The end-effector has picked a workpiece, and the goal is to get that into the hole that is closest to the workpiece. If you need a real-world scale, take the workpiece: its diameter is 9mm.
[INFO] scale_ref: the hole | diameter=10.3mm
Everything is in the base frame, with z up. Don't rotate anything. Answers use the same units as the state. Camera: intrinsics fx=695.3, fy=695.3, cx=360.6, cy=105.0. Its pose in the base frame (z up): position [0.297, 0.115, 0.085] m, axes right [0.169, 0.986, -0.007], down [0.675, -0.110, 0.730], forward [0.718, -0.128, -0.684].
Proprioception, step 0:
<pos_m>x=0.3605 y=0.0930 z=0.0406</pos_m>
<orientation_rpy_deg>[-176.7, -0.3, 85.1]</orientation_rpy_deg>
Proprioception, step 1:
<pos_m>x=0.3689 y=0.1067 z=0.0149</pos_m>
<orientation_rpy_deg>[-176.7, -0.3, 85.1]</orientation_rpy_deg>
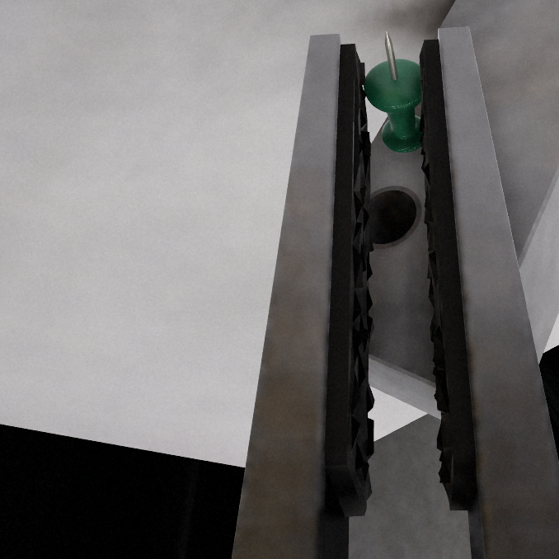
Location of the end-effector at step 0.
x=0.3605 y=0.0930 z=0.0406
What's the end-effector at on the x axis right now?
0.3689
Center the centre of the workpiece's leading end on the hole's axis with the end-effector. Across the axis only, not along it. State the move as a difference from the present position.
x=0.0020 y=-0.0086 z=0.0033
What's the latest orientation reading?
[-176.7, -0.3, 85.1]
